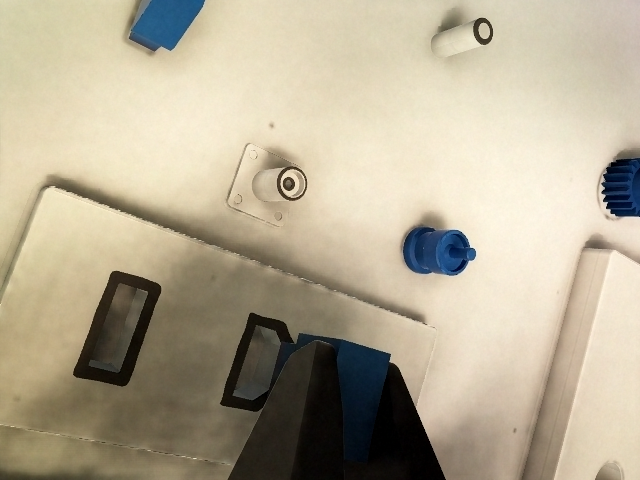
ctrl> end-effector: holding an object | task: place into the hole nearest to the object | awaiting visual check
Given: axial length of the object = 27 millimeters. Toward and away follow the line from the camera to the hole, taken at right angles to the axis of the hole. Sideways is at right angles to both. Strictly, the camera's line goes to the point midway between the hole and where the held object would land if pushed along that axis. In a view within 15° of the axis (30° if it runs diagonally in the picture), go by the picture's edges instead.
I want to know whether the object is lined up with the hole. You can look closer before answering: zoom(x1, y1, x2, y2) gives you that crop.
zoom(170, 270, 380, 480)
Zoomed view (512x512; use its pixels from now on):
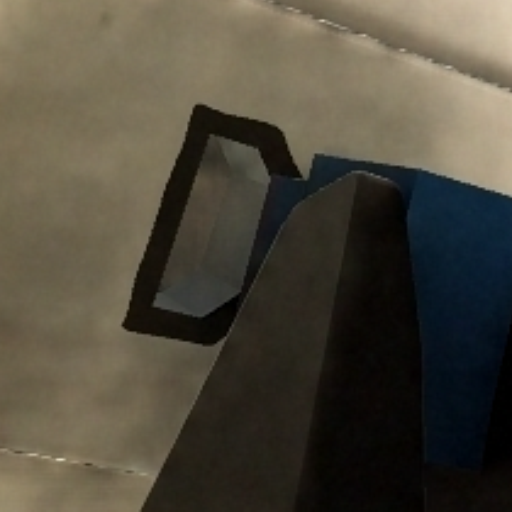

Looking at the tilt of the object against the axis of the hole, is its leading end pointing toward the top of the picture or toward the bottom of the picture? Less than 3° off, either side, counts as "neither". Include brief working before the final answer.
Leading end at (285, 271)
20 mm back along its center line: (401, 306)
If it were straight, that would be at (401, 330)
The difference has a component of 21.8 px toward the top of the picture
At about 12.76 px/mm, that's 21.8 / 12.76 = 1.7 mm
Its tail end leans asin(1.7 / 20) = 5° that way, so its leading end points toward the bottom of the picture
Final answer: Down

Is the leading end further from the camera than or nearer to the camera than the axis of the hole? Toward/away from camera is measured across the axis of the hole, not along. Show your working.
Leading end at (285, 271), hole at (222, 231)
Gap along the axis ≈ 20.0 mm
Pushed straight in, it lands at (195, 225)
Its miss has a component of 26.5 px nearer to the camera
Scale that way ≈ 8.5 px/mm
Offset = 26.5 / 8.5 = 3.1 mm
Final answer: Nearer

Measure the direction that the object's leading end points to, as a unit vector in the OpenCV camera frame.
[-0.51, 0.06, 0.86]

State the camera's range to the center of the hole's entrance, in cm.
16.1 cm

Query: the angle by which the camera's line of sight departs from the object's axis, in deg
29

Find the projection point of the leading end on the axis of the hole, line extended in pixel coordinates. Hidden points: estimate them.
(314, 277)
